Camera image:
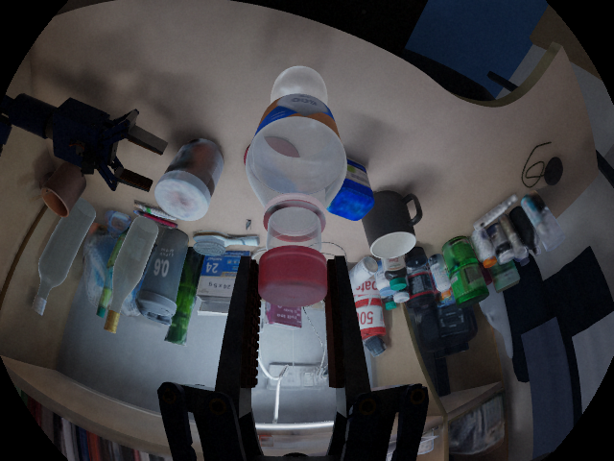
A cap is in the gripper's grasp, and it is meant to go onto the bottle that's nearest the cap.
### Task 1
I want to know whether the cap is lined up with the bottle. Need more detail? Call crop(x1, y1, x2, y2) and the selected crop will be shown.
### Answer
crop(240, 220, 350, 330)
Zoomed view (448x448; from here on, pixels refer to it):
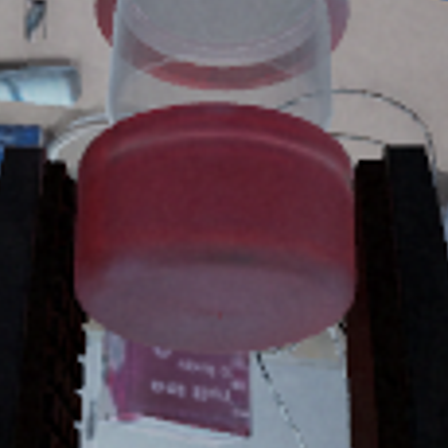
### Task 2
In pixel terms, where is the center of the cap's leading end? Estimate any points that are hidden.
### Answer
(216, 177)
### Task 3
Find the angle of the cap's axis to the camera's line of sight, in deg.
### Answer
60.3
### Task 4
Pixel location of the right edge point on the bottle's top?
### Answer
(333, 120)
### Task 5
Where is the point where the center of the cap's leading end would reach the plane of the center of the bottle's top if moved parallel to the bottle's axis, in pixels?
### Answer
(216, 139)
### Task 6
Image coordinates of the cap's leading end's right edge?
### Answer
(352, 178)
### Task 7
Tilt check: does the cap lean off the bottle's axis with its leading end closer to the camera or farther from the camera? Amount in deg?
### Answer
0.1° closer
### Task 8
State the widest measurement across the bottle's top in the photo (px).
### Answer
228
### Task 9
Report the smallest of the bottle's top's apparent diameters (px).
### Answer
126
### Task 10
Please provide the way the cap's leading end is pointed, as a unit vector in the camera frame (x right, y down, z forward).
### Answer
[-0.02, -0.79, 0.62]
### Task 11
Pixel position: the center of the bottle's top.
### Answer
(219, 117)
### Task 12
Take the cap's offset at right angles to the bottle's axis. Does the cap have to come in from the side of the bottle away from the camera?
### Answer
Yes
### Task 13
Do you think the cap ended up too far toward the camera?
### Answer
No
